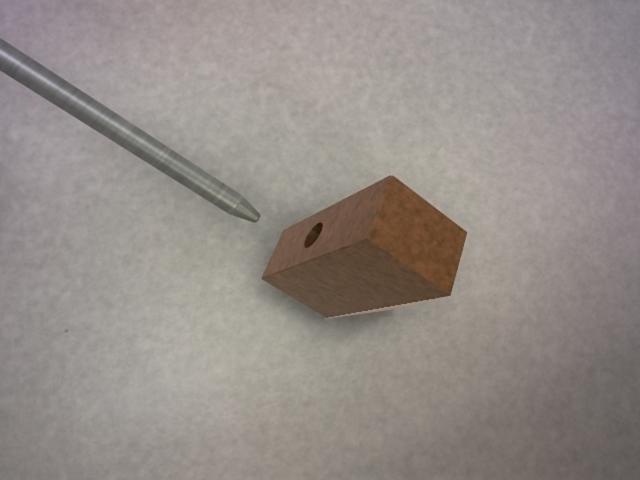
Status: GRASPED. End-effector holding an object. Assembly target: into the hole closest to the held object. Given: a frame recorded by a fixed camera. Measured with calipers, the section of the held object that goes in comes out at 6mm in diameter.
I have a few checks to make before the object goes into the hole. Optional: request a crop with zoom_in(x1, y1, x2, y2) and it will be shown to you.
zoom_in(140, 120, 350, 330)
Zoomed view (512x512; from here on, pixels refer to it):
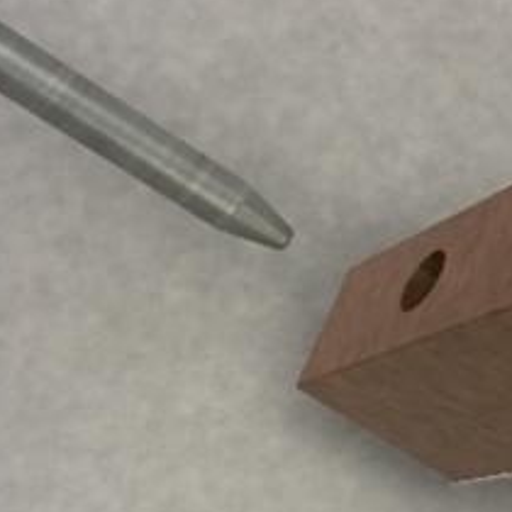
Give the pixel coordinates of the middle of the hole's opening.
x=422, y=280
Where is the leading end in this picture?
x=287, y=241
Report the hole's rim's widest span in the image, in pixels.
72 px
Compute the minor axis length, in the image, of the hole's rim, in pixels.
25 px
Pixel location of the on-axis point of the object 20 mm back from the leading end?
x=127, y=138
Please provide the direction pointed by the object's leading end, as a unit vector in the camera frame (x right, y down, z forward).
[0.78, 0.51, 0.36]
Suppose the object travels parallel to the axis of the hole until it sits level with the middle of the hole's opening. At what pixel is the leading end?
x=412, y=321
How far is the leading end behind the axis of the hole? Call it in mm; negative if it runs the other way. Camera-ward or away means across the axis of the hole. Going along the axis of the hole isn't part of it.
-4.4
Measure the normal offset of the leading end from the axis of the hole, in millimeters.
6.3 mm
